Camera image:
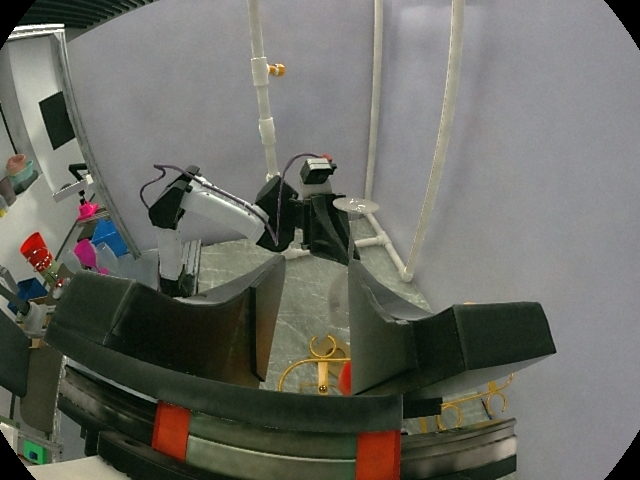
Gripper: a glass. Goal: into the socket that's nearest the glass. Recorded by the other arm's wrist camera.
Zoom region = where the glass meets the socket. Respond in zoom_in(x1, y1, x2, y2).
zoom_in(200, 210, 420, 430)
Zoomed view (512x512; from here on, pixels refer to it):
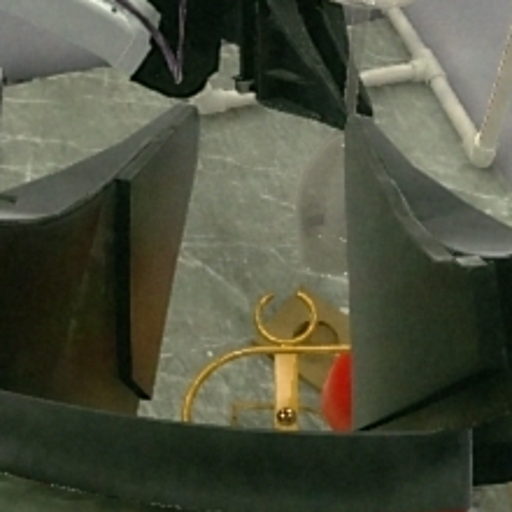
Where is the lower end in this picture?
(328, 256)
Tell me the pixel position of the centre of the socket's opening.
(314, 341)
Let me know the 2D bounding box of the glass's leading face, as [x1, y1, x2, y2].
[296, 236, 359, 277]
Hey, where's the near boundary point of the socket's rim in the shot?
(311, 363)
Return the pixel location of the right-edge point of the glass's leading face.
(358, 260)
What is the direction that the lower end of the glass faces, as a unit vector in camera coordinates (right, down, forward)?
[-0.07, 0.90, 0.42]
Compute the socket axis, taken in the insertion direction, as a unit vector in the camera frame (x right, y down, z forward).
[-0.01, 0.74, 0.68]
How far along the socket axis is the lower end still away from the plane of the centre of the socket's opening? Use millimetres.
Unclear from this far: about 193 to 262 mm. A closer look would help.
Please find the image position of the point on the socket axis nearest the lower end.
(329, 240)
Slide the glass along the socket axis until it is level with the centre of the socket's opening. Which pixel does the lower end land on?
(313, 353)
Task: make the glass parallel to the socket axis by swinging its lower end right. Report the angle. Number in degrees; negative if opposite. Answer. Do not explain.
1
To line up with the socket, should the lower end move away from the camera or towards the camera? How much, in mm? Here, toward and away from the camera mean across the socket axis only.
Unclear from this view: somewhere between 6 mm away and 18 mm away. I'd look again from closer, or from another side.
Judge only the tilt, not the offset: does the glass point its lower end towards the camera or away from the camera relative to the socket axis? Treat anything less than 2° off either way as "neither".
towards
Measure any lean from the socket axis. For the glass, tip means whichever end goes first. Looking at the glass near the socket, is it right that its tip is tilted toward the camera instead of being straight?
Yes
